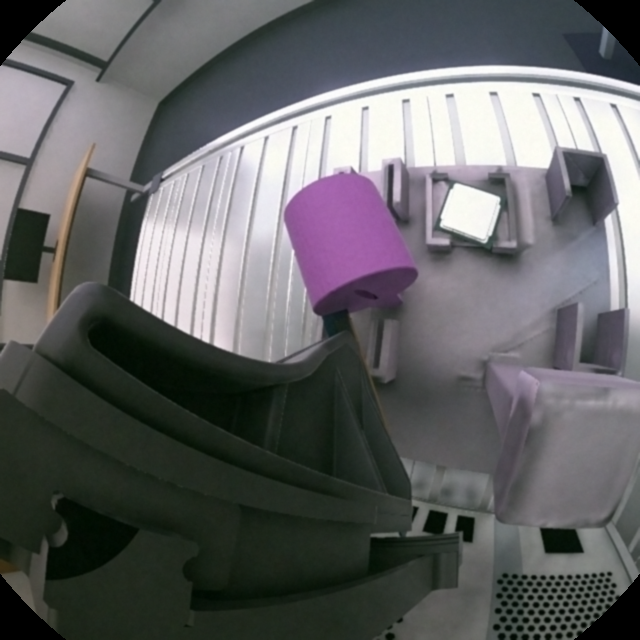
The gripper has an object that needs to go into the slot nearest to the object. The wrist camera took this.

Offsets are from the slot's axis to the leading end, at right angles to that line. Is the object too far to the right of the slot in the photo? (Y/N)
N

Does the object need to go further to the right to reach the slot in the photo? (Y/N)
Y

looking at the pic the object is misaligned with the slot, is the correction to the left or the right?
to the right

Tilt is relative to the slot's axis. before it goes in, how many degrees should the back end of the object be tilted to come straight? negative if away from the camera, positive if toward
+13°

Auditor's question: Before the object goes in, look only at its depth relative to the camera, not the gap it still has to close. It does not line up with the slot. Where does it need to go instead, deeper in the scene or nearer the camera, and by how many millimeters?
Deeper in the scene, 5 mm

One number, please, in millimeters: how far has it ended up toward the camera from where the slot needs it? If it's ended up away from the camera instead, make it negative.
+5 mm
